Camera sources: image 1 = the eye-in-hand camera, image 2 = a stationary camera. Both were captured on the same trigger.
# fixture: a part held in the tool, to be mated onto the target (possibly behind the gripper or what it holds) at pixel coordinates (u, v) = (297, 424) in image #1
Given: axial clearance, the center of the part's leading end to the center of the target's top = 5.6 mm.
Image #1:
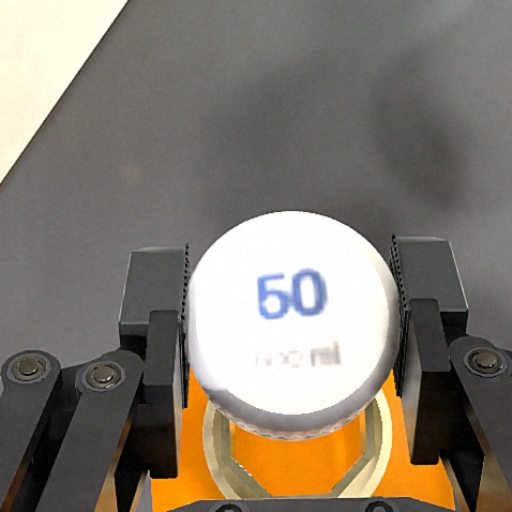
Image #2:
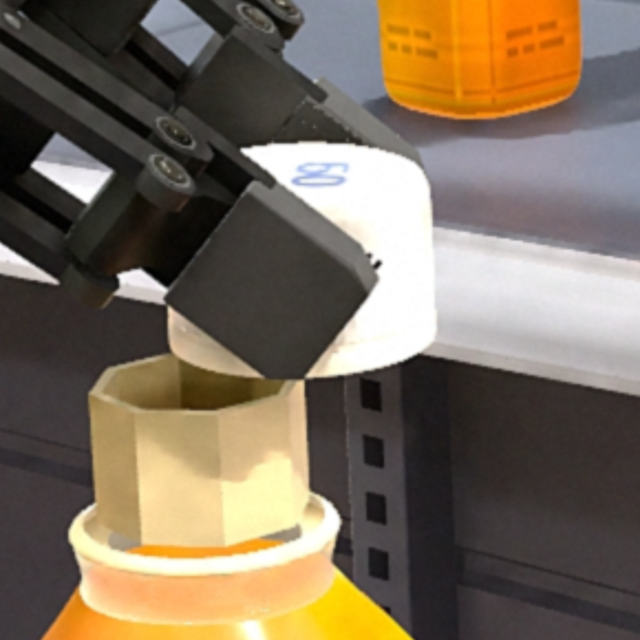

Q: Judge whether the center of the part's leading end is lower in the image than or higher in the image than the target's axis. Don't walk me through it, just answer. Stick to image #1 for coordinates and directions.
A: higher
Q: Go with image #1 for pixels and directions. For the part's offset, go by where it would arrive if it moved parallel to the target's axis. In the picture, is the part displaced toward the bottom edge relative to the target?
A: No
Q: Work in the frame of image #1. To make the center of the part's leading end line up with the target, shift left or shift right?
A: right
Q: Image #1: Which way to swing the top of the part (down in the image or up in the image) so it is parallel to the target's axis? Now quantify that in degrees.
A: 0°
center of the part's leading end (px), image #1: (291, 337)
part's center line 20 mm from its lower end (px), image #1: (292, 316)
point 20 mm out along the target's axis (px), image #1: (297, 415)
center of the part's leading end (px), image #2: (302, 338)
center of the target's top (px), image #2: (196, 382)
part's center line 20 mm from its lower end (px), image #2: (295, 180)
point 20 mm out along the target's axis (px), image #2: (188, 224)
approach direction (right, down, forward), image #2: [0.05, 0.95, 0.30]
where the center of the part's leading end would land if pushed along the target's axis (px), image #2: (304, 382)
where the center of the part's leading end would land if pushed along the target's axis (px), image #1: (291, 342)
